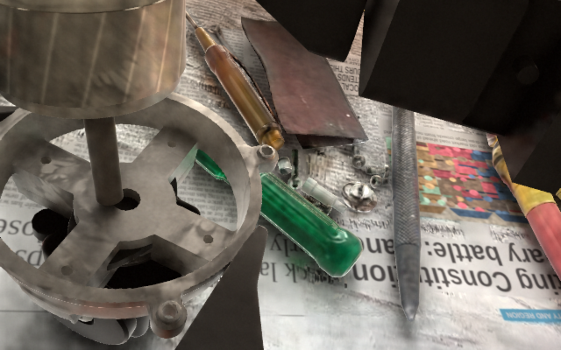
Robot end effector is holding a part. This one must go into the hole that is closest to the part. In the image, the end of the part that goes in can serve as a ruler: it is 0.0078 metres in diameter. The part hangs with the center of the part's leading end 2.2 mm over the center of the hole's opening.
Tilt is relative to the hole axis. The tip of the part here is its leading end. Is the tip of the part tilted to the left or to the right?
The tip is tilted to the right.
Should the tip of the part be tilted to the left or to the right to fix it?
The tip should be tilted to the left.
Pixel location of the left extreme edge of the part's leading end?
[95, 197]
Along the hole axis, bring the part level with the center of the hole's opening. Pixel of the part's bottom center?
[109, 201]
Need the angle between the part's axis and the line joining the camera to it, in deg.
50°
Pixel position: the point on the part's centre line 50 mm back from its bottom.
[87, 37]
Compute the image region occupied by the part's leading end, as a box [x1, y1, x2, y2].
[96, 188, 123, 205]
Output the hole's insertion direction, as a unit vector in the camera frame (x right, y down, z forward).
[-0.26, 0.63, 0.73]
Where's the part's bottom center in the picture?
[109, 196]
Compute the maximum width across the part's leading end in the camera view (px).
28 px
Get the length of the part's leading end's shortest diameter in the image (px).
17 px
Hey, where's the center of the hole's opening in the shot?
[126, 199]
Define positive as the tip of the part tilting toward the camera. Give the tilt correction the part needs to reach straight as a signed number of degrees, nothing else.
-12
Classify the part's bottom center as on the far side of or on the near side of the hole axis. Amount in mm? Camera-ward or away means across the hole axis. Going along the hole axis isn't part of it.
Near side, 0.8 mm
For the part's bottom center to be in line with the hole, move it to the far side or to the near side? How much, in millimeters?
Far side, 0.8 mm
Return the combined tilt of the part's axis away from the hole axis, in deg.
14°
